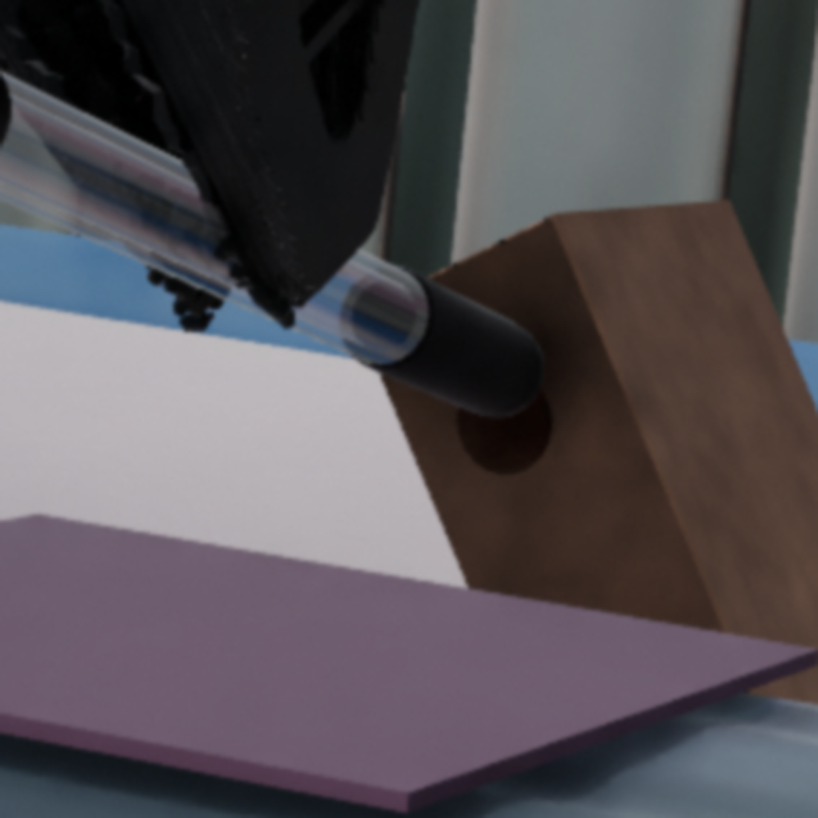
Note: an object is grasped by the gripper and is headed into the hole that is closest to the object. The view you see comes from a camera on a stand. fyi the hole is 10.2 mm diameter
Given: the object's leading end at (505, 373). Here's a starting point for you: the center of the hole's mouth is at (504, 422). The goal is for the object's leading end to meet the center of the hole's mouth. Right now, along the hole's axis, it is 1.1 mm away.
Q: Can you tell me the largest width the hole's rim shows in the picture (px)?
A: 105 px
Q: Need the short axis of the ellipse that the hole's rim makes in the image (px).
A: 94 px
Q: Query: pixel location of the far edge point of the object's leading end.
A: (462, 379)
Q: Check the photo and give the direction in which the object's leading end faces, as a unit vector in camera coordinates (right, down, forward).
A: [0.40, 0.10, 0.91]
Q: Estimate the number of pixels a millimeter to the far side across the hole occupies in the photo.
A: 9.2
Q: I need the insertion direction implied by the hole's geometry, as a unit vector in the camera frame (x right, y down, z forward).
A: [0.43, -0.14, 0.89]
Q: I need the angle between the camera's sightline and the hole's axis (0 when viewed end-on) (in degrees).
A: 26°
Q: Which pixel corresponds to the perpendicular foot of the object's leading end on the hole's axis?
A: (499, 423)
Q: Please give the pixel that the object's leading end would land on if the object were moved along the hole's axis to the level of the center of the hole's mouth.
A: (510, 372)
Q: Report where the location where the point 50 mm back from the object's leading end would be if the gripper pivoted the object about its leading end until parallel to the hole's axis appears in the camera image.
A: (262, 410)
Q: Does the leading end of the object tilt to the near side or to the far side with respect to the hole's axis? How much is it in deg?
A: Far side, 4°
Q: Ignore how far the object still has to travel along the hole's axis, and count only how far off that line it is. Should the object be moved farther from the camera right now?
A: Yes
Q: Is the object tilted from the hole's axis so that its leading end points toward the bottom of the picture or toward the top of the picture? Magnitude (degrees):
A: Down, 14°
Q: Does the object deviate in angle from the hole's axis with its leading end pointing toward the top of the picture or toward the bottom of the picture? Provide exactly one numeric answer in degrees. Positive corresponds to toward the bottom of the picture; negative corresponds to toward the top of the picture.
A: 14
